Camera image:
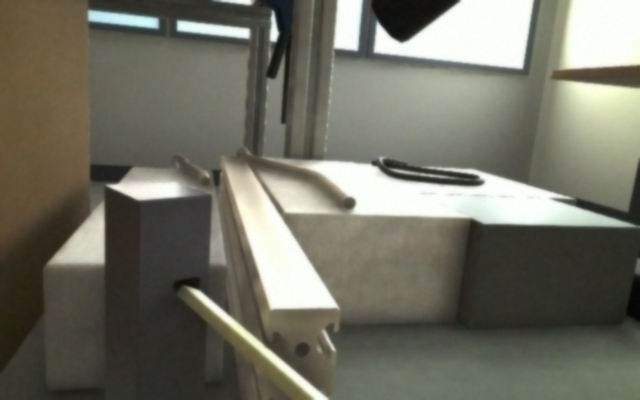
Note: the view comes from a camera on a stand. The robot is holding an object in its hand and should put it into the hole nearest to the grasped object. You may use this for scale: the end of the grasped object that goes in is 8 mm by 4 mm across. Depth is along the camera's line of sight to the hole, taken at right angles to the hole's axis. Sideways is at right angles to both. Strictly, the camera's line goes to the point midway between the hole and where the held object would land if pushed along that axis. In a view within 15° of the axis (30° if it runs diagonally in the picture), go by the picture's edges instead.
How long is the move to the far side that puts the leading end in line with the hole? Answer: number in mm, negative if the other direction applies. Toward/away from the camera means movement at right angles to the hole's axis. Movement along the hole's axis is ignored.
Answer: 0
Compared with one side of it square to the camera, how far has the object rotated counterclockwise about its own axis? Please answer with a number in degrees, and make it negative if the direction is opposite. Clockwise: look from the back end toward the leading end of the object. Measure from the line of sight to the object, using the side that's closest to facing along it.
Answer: 18
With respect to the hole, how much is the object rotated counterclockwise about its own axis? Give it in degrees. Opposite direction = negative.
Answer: -27
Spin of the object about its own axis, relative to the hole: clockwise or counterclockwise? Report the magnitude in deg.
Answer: Clockwise, 27°
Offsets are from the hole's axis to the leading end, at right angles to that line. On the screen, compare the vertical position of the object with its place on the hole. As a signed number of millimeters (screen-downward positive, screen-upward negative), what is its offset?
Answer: +1 mm
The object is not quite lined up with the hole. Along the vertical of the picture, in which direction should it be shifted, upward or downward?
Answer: Upward
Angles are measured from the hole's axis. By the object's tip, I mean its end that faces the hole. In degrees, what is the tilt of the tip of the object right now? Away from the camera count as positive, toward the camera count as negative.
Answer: -4°
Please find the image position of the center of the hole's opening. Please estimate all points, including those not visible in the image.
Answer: (186, 287)
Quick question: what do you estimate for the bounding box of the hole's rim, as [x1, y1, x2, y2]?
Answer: [172, 275, 200, 299]
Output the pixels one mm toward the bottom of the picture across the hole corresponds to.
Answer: 3.1
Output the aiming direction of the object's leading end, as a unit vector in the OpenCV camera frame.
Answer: [-0.67, -0.30, 0.68]
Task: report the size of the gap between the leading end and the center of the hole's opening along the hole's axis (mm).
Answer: 2 mm
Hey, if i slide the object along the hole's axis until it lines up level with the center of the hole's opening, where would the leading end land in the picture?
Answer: (184, 289)
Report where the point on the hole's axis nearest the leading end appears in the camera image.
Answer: (190, 289)
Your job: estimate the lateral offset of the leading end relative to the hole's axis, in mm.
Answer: 1 mm
